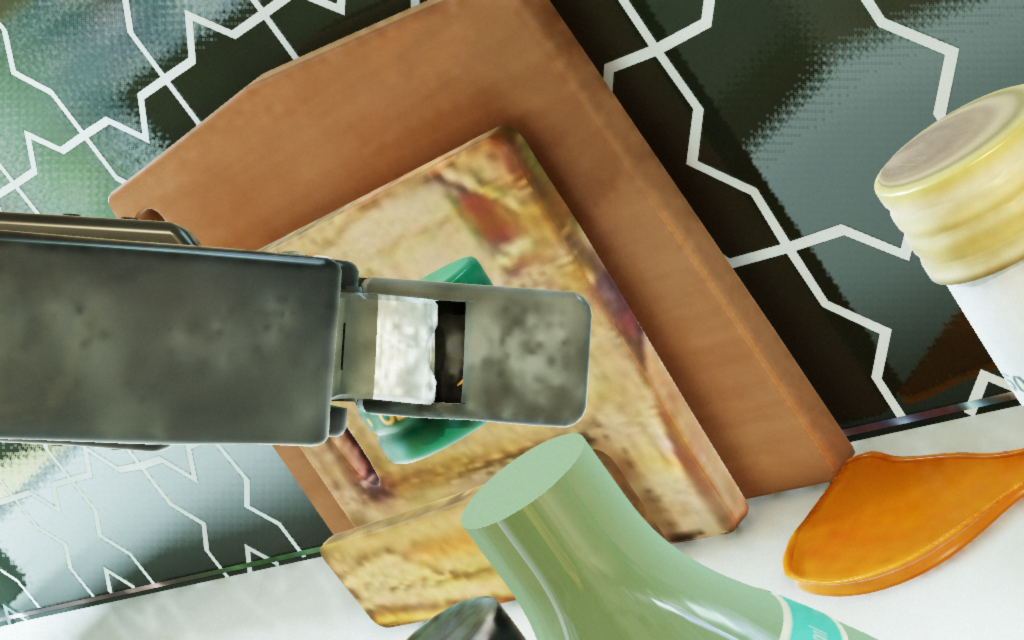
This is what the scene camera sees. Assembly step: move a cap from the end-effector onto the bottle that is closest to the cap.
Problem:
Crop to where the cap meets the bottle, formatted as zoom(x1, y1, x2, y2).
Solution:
zoom(260, 270, 610, 620)
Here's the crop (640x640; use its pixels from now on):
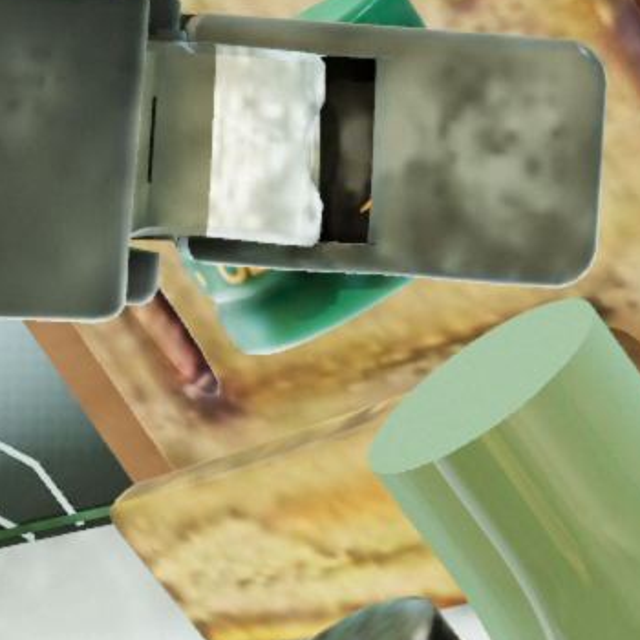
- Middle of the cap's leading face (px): [382, 267]
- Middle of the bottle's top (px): [479, 384]
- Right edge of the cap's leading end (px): [521, 177]
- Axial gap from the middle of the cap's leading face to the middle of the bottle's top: 12.0 mm
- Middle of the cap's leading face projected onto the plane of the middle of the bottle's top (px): [454, 367]

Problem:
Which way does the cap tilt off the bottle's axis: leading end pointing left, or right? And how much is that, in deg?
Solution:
3° left

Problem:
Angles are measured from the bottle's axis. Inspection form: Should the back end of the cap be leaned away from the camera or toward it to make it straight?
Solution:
The back end should be leaned 5° toward the camera.

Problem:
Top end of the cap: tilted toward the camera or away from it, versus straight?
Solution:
Away

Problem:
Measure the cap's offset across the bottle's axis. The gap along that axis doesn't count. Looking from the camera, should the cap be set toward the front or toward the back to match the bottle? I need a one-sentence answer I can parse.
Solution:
It should be set toward the front.
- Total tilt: 6°
